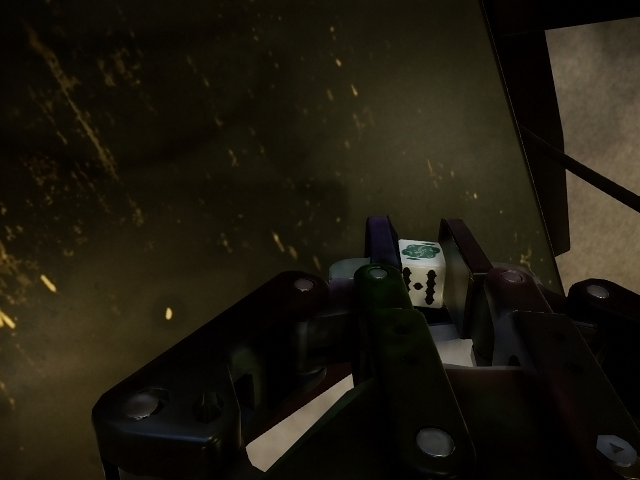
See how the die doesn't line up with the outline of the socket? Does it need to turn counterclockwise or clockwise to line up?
counterclockwise
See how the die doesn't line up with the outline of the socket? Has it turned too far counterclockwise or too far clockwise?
clockwise
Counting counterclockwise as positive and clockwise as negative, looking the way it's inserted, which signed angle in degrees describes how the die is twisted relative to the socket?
-26°
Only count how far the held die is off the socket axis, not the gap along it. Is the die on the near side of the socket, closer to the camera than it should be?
No
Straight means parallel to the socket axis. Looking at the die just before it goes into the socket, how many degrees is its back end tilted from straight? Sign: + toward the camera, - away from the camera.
+10°
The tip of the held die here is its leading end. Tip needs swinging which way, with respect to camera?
Toward the camera.
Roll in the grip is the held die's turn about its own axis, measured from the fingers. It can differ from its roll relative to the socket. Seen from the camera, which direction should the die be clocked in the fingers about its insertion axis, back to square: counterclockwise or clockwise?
counterclockwise
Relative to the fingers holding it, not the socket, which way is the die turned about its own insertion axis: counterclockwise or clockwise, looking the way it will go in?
Clockwise
